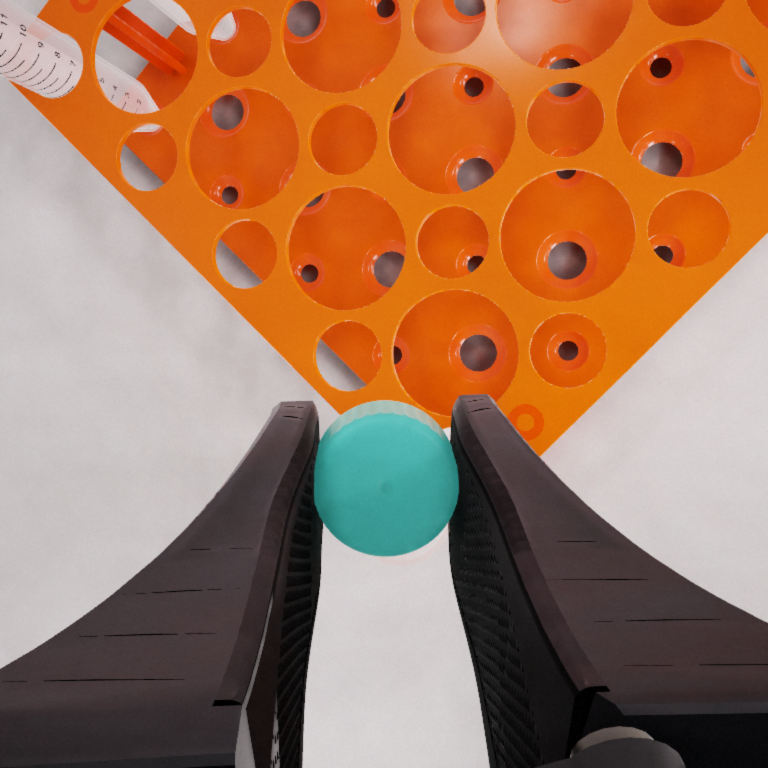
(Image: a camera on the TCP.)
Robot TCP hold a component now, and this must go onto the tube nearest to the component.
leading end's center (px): [384, 470]
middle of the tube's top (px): [398, 512]
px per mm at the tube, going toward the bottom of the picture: 6.3
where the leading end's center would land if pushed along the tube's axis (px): [393, 464]
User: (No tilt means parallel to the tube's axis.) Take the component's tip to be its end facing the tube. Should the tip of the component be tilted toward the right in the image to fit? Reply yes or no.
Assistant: yes
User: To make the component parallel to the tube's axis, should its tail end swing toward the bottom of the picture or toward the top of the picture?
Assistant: up
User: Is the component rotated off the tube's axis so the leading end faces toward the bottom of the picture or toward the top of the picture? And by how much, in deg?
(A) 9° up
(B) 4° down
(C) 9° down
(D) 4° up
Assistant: D
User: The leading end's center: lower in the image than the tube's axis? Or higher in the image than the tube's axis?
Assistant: higher
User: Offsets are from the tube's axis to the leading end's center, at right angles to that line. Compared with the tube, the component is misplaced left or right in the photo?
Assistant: Left
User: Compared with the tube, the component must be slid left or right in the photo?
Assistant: Right
